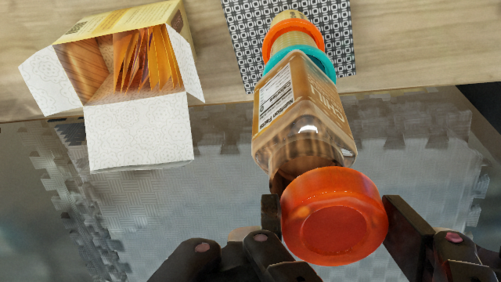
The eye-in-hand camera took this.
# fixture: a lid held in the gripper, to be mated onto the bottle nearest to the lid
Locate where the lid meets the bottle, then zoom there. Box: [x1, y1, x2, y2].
[220, 62, 440, 282]
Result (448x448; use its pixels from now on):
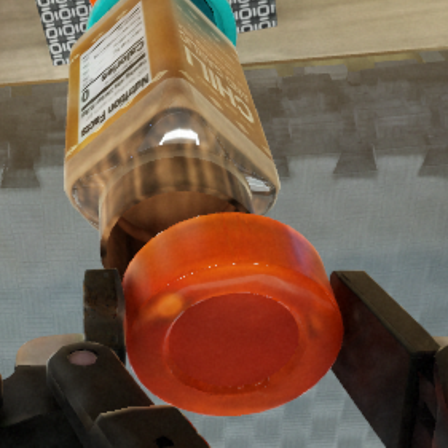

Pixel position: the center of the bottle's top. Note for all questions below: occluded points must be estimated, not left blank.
(179, 251)

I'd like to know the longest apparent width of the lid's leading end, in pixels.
206

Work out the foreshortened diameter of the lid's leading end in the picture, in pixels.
152

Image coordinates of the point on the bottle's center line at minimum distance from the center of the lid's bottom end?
(185, 290)

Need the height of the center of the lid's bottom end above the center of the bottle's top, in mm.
13

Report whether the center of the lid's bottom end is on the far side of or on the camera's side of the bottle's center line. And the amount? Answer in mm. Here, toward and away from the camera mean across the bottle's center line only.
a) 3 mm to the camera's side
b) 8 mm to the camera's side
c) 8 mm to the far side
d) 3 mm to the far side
d

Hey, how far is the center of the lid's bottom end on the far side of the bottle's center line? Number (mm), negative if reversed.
+3

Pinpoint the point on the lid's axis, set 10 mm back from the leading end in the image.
(229, 327)

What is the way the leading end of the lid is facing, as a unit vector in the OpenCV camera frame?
[0.01, -0.54, 0.84]

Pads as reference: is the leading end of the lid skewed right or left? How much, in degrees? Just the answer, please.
0°

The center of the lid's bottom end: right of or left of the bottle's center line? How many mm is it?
8 mm right

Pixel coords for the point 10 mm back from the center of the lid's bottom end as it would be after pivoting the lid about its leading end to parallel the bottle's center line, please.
(228, 328)

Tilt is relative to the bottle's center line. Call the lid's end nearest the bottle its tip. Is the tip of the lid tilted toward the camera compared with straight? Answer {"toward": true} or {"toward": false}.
{"toward": false}

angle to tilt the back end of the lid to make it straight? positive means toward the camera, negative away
-2°

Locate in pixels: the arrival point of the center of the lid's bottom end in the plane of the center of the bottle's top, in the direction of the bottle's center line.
(214, 254)

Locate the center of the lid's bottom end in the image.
(222, 294)
